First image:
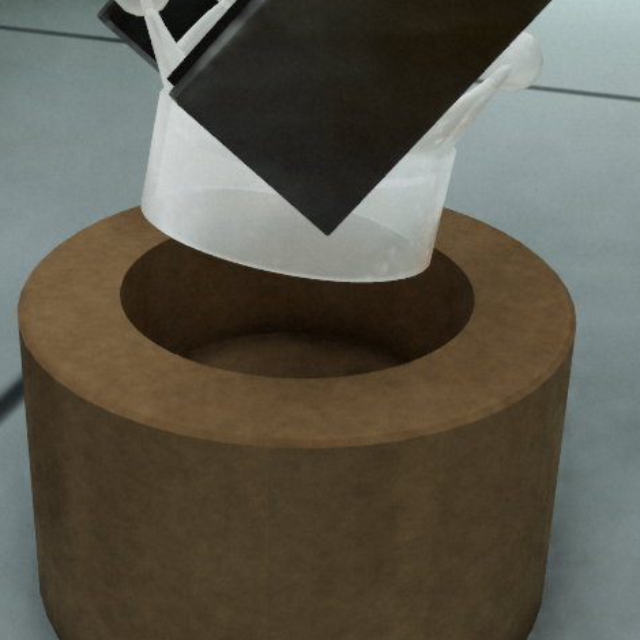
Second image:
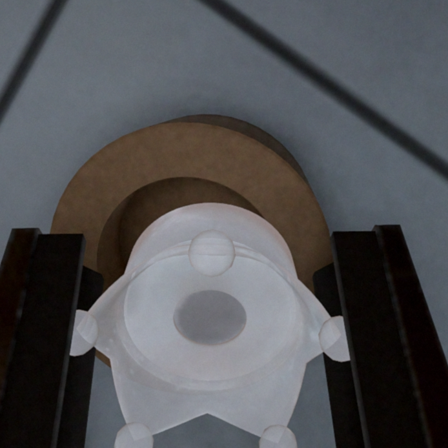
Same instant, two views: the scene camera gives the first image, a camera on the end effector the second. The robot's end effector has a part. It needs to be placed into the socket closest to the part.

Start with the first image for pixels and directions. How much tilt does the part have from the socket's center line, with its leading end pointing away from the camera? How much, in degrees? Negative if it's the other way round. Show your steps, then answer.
Leading end at x=286, y=230
10 mm back along its center line: x=300, y=157
If it were straight, that would be at x=287, y=159
The difference has a component of 4.0 px further from the camera
At about 2.77 px/mm, that's 4.0 / 2.77 = 1.4 mm
Its back end leans asin(1.4 / 10) = 8° that way, so its leading end points nearer to the camera
=> -8

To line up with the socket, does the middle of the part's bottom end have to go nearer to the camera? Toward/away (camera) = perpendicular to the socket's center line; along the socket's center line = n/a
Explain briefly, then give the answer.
The first image: leading end at x=286, y=230, socket at x=297, y=286
The second image: leading end at x=211, y=277, socket at x=187, y=268
Let g be the gap along the axis, d the offset away from the first image's camera, and s the offset to the right in the first image
s ≈ -1.6 mm
In the first image it looks 7.3 mm out along the axis: 0.89 g + 0.45 d = 7.3
In the second image it looks 6.0 mm across the axis (right is positive): 0.99 d + 0.13 s = 6.0
Solving: g = 5.0 mm, d = 6.3 mm
=> Yes

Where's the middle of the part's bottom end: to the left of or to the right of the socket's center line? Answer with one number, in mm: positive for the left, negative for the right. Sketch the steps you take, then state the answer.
Leading end at x=286, y=230, socket at x=297, y=286
Gap along the axis ≈ 5.0 mm
Pushed straight in, it lands at x=285, y=264
Its miss has a component of 12.3 px to the left
Scale that way ≈ 7.63 px/mm
Offset = 12.3 / 7.63 = 1.6 mm
=> +1.6

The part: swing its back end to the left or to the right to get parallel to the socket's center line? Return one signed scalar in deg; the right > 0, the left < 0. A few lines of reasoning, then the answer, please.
Leading end at x=286, y=230
10 mm back along its center line: x=300, y=157
If it were straight, that would be at x=287, y=159
The difference has a component of 13.4 px to the right
At about 7.74 px/mm, that's 13.4 / 7.74 = 1.7 mm
Its back end leans asin(1.7 / 10) = 10° that way, so its leading end points to the left
=> -10

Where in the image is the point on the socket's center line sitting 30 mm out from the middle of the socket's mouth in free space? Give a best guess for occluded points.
x=302, y=61

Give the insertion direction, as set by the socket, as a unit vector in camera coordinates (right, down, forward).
[-0.02, 0.92, 0.39]

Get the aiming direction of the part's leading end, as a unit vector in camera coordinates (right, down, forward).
[-0.19, 0.95, 0.25]

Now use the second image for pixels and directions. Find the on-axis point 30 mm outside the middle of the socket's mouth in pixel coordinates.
x=160, y=327

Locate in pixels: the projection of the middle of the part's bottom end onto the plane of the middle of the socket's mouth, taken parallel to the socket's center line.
x=213, y=269

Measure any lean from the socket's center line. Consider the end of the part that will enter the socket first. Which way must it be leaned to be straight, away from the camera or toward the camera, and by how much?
Away from the camera, 10°

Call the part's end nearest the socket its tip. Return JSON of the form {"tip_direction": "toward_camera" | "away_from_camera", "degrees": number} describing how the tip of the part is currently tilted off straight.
{"tip_direction": "toward_camera", "degrees": 10}
